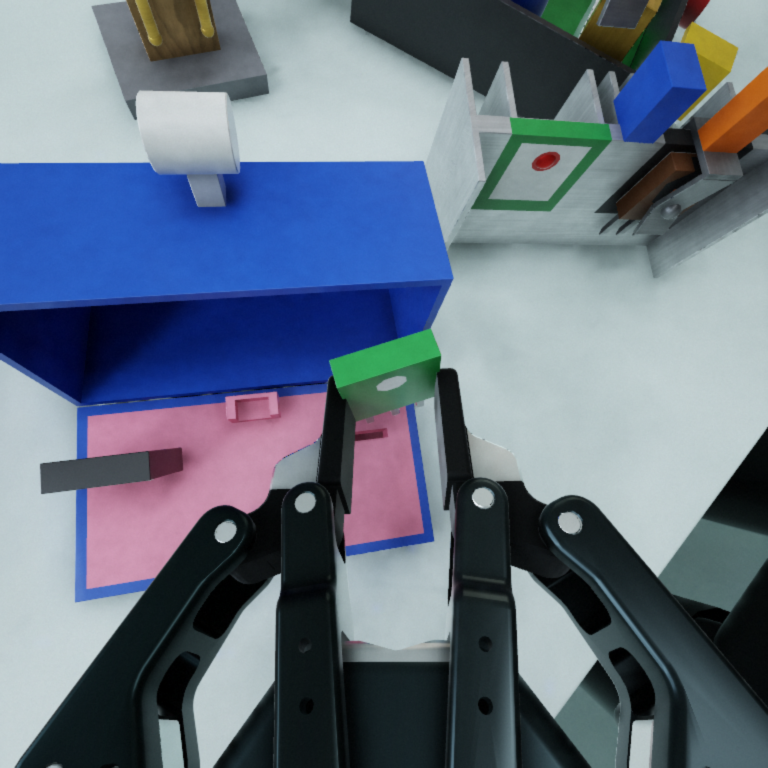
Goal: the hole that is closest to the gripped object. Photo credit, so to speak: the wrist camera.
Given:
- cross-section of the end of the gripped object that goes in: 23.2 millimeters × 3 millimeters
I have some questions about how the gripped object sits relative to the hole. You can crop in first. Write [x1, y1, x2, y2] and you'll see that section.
[280, 290, 500, 510]
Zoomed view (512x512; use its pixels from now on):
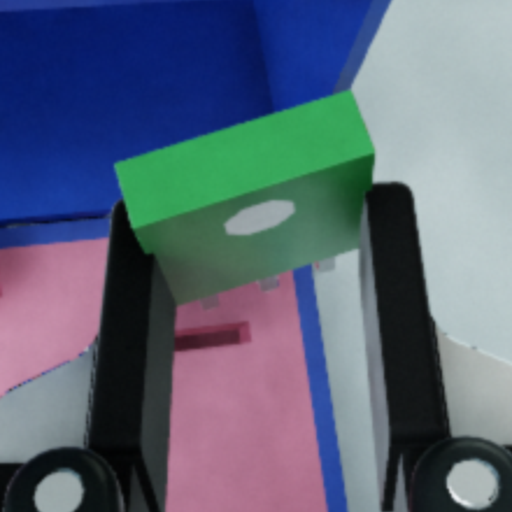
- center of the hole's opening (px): [185, 339]
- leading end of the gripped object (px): [268, 288]
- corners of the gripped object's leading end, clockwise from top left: [206, 302], [327, 263], [331, 273], [209, 312]
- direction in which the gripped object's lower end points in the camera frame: [0.08, 0.35, 0.93]
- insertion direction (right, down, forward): [-0.15, 0.22, 0.96]
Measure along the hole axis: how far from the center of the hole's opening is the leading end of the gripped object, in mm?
Hard to tell from nearly end-on: roughly 6 to 25 mm. A look from the side would settle it.
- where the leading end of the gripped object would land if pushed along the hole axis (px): [250, 303]
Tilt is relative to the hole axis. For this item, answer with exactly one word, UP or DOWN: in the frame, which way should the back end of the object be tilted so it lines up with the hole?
DOWN
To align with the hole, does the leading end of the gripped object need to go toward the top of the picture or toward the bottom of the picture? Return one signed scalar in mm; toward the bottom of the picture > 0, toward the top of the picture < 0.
6.9
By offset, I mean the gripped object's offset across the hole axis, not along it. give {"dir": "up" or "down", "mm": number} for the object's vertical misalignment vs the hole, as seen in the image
{"dir": "up", "mm": 6.9}
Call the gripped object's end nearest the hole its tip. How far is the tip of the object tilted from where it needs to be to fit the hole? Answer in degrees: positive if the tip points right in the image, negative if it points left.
+13°
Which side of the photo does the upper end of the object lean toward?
The left.
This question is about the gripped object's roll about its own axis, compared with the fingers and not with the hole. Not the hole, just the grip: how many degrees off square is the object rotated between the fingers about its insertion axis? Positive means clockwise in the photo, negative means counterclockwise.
-16°
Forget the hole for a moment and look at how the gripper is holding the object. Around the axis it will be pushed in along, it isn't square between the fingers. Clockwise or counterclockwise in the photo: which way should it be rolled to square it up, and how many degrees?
clockwise, 16 degrees
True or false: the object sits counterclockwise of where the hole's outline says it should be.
True.
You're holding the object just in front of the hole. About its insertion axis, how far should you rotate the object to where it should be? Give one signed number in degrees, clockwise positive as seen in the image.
+9°
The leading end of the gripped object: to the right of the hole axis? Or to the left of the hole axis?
right
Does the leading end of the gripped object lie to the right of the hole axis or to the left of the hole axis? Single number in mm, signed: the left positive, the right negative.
-12.3
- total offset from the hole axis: 14.1 mm
